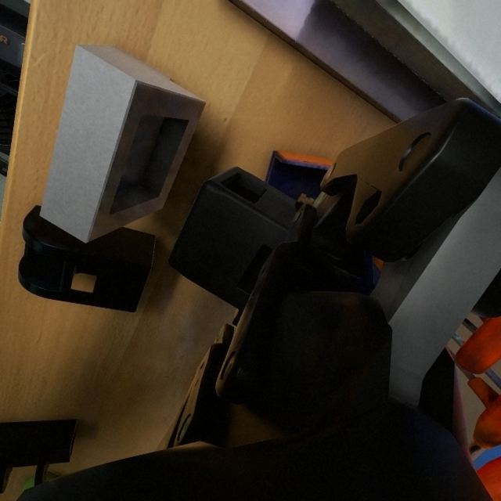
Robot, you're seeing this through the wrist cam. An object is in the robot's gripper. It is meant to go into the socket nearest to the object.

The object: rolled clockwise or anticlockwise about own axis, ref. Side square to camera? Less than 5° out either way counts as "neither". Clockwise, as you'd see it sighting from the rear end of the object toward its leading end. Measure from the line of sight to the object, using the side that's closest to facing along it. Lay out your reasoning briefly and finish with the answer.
Across its leading end, its midline runs from x=184, y=246 to x=220, y=170
Square to the camera, that would run from x=177, y=250 to x=224, y=171
So it's rolled about 25° anticlockwise
Answer: anticlockwise

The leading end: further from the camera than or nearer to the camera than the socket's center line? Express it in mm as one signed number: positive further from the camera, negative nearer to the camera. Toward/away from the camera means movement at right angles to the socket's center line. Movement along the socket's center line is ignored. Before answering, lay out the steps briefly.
Leading end at x=201, y=210, socket at x=152, y=164
Gap along the axis ≈ 32.0 mm
Pushed straight in, it lands at x=144, y=176
Its miss has a component of 0.8 px nearer to the camera
Scale that way ≈ 0.9 px/mm
Offset = 0.8 / 0.9 = 0.9 mm
Answer: -0.9

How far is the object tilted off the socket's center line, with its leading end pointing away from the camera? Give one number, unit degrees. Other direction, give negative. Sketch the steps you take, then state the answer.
If it were straight, the object would be seen about 78° from end-on
It's seen about 79° from end-on
Its rear end leans 79 - 78 = 1° further from the camera, so its leading end points nearer to the camera
Answer: -1

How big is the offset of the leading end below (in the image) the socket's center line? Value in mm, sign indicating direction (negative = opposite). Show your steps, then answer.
Leading end at x=201, y=210, socket at x=152, y=164
Gap along the axis ≈ 32.0 mm
Pushed straight in, it lands at x=144, y=176
Its miss has a component of 15.0 px toward the bottom of the picture
Scale that way ≈ 2.08 px/mm
Offset = 15.0 / 2.08 = 7.2 mm
Answer: 7.2

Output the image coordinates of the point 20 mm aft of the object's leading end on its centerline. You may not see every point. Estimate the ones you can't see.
x=236, y=232

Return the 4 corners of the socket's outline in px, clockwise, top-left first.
x=141, y=113, x=189, y=120, x=158, y=196, x=108, y=215

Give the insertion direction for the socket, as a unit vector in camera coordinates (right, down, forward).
[-0.86, -0.51, 0.00]

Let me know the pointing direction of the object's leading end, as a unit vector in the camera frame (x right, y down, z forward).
[-0.86, -0.52, -0.01]

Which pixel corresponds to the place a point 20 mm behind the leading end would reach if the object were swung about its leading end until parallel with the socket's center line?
x=237, y=232
